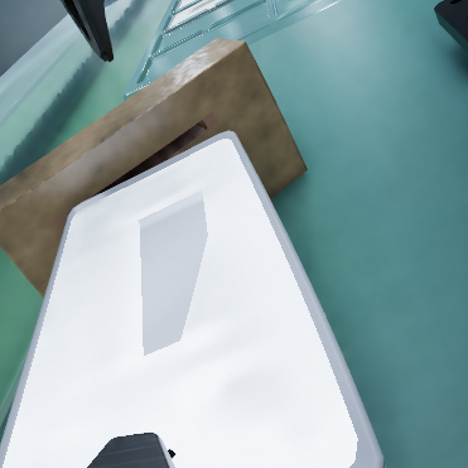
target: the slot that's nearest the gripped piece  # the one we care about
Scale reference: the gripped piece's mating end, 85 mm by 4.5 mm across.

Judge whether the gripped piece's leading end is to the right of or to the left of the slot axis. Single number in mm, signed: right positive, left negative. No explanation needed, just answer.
-1
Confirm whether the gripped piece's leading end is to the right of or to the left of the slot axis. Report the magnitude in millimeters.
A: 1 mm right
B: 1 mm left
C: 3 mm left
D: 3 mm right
B
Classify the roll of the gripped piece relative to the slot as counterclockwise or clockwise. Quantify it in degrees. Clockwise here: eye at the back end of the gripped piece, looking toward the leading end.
Clockwise, 2°
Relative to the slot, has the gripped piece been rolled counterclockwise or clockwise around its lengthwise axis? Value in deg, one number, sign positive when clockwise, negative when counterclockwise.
2
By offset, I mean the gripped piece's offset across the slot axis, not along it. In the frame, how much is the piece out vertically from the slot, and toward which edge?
8 mm, toward the top edge
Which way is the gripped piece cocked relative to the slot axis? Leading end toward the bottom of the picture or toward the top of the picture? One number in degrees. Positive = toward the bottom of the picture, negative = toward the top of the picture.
-6
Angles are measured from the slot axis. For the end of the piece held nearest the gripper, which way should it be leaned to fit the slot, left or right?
right
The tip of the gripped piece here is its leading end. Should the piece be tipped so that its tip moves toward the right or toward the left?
Its tip should move toward the left.
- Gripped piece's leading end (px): (151, 172)
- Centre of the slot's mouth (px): (137, 172)
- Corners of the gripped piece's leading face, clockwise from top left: (77, 203), (223, 130), (228, 139), (82, 211)
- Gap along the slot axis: 27 mm
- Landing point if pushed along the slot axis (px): (135, 156)
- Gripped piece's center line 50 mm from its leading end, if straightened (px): (191, 214)
